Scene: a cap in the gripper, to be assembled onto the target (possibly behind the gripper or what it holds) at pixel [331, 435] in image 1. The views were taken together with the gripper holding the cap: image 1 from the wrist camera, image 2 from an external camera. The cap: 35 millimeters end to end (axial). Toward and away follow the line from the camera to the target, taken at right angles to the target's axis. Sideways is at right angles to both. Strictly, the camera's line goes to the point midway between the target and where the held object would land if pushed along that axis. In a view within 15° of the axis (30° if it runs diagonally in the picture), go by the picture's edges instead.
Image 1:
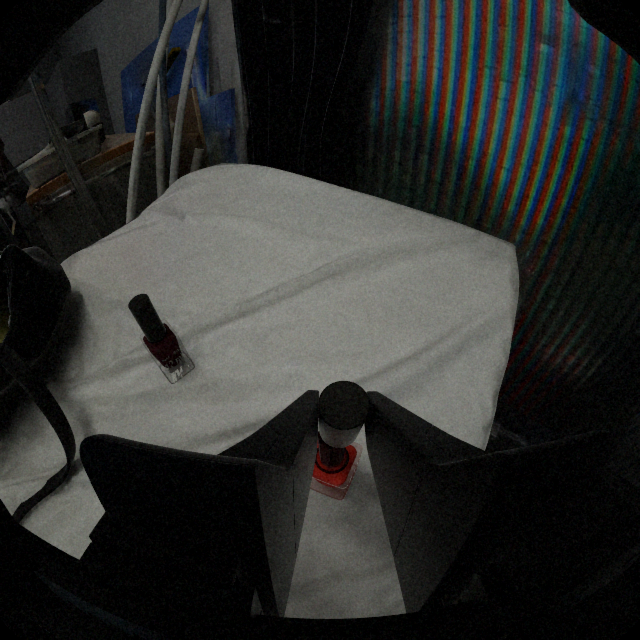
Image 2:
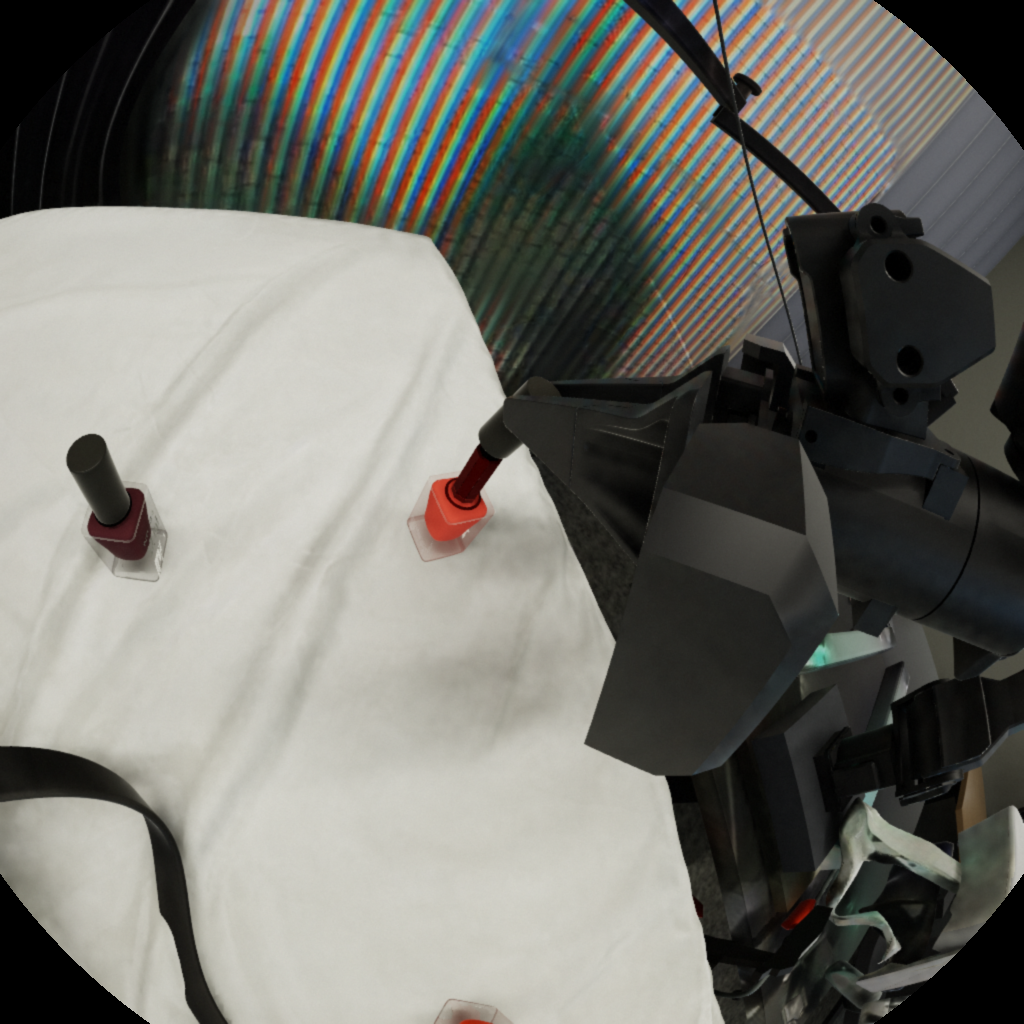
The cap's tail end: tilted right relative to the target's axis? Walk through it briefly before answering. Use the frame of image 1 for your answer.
Bottom at (339, 428)
30 mm back along its center line: (343, 408)
If it were straight, that would be at (341, 394)
The difference has a component of 2.6 px right
At about 2.98 px/mm, that's 2.6 / 2.98 = 0.9 mm
Its tail end leans asin(0.9 / 30) = 2° that way, so its bottom points left
Answer: yes
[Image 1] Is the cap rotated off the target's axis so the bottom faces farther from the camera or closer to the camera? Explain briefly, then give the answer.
Bottom at (339, 428)
30 mm back along its center line: (343, 408)
If it were straight, that would be at (341, 394)
The difference has a component of 13.0 px closer to the camera
At about 2.6 px/mm, that's 13.0 / 2.6 = 5.0 mm
Its tail end leans asin(5.0 / 30) = 10° that way, so its bottom points farther from the camera
Answer: farther
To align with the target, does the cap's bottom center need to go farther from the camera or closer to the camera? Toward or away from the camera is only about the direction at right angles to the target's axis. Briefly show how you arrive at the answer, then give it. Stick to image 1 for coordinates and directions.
Image 1: bottom at (339, 428), target at (331, 435)
Image 2: bottom at (495, 441), target at (490, 452)
Let g be the gap along the axis, d the offset away from image 1's camera, and s the offset to the right in image 1
s ≈ 3.0 mm
In image 1 it looks 3.0 mm out along the axis: 0.37 g + 0.93 d - 0.03 s = 3.0
In image 2 it looks 5.0 mm out along the axis: 0.73 g + 0.21 d + 0.65 s = 5.0
Solving: g = 3.6 mm, d = 1.9 mm
Answer: closer
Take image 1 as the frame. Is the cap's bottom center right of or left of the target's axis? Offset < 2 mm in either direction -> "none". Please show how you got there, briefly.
Bottom at (339, 428), target at (331, 435)
Gap along the axis ≈ 3.6 mm
Pushed straight on, it lands at (338, 431)
Its miss has a component of 6.9 px right
Scale that way ≈ 2.31 px/mm
Offset = 6.9 / 2.31 = 3.0 mm
Answer: right
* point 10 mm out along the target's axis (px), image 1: (331, 426)
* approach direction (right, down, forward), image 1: [0.03, 0.69, 0.72]
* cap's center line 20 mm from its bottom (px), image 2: (523, 415)
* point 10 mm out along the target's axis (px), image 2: (500, 437)
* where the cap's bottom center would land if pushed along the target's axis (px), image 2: (491, 446)
